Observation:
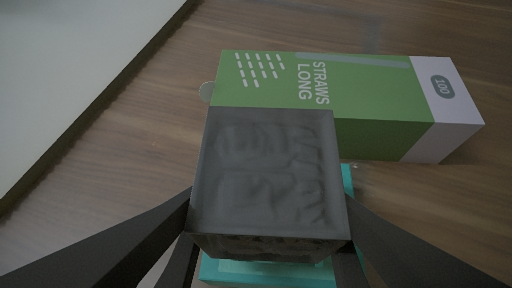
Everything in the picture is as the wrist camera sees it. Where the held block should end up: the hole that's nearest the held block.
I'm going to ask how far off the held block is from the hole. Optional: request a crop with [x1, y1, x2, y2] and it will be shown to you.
[110, 38, 360, 288]
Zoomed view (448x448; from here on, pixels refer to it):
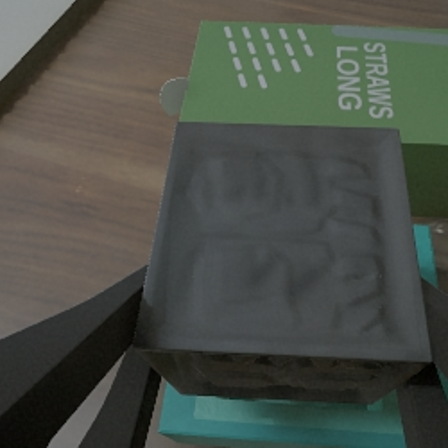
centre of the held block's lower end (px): (278, 305)
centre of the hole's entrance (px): (300, 321)
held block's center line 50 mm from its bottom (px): (283, 229)
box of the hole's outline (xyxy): [215, 248, 382, 410]
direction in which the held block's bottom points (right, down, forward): [0.01, 0.54, 0.84]
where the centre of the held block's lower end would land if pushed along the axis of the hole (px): (277, 329)
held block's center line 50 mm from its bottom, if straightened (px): (283, 227)
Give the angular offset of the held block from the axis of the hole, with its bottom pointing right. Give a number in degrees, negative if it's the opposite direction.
0
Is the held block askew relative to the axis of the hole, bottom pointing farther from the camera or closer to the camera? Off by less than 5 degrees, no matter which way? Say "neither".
neither
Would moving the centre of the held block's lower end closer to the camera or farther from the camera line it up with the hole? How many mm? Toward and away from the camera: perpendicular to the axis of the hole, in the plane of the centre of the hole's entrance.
farther, 4.1 mm
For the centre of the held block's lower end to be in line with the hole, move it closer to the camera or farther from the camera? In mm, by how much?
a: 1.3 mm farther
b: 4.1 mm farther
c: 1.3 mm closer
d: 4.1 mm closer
b
